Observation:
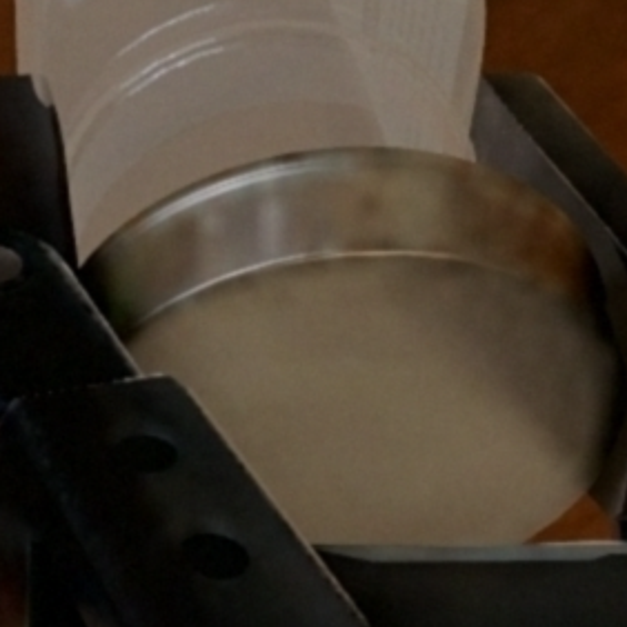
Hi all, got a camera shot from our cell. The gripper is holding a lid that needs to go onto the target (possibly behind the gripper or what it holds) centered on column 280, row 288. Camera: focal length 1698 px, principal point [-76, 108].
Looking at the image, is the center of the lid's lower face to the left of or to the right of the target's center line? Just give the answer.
Right

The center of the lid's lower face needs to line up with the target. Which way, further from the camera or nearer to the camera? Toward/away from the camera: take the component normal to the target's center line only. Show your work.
Leading end at [318, 342], target at [280, 288]
Gap along the axis ≈ 6.2 mm
Pushed straight on, it lands at [305, 298]
Its miss has a component of 16.3 px further from the camera
Scale that way ≈ 9.43 px/mm
Offset = 16.3 / 9.43 = 1.7 mm
Answer: Nearer

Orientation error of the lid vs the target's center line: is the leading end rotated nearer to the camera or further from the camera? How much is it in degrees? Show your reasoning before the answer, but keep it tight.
If it were straight, the lid would be seen about 39° from end-on
It's seen about 50° from end-on
Its back end leans 50 - 39 = 11° further from the camera, so its leading end points nearer to the camera
Answer: Nearer, 11°
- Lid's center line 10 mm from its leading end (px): [339, 439]
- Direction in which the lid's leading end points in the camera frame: [0.01, -0.66, 0.75]
